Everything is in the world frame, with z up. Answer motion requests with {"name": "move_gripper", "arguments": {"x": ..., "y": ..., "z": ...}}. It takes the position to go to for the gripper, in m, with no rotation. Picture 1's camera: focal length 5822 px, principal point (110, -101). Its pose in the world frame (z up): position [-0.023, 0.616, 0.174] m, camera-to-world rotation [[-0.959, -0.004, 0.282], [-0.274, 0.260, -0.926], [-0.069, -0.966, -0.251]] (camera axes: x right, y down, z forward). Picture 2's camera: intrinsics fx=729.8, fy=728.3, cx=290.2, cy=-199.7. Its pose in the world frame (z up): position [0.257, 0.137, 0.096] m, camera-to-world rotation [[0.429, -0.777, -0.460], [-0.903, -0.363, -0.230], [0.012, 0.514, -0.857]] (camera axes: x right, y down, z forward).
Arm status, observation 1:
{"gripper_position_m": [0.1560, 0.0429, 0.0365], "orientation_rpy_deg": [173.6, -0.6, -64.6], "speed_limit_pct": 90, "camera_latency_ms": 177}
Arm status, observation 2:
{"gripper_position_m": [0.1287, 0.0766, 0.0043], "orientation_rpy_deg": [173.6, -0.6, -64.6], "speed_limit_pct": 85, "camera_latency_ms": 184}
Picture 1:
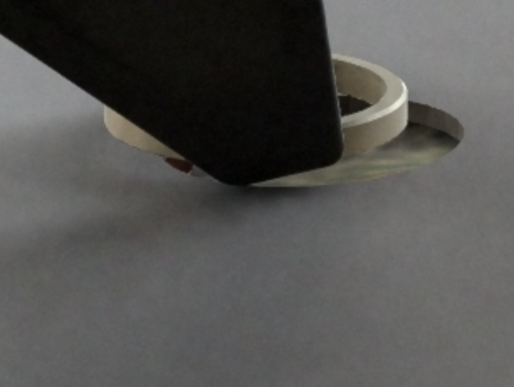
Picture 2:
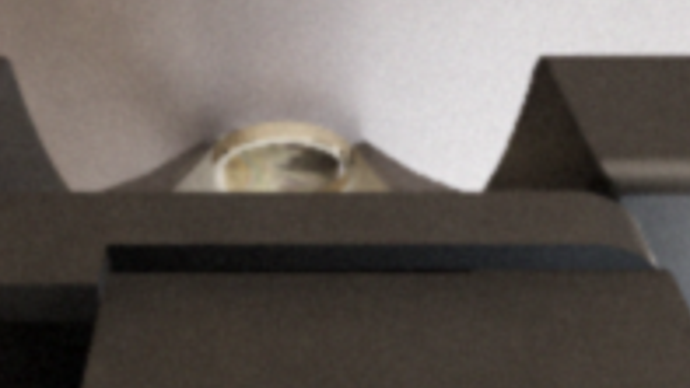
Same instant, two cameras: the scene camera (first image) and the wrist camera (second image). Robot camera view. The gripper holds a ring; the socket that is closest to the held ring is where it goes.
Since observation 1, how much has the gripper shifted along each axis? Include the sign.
[-0.0273, 0.0337, -0.0322]
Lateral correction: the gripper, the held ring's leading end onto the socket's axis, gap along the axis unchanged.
{"name": "move_gripper", "arguments": {"x": 0.1228, "y": 0.0775, "z": 0.0043}}
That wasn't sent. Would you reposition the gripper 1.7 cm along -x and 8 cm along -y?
{"name": "move_gripper", "arguments": {"x": 0.1117, "y": -0.0034, "z": 0.0043}}
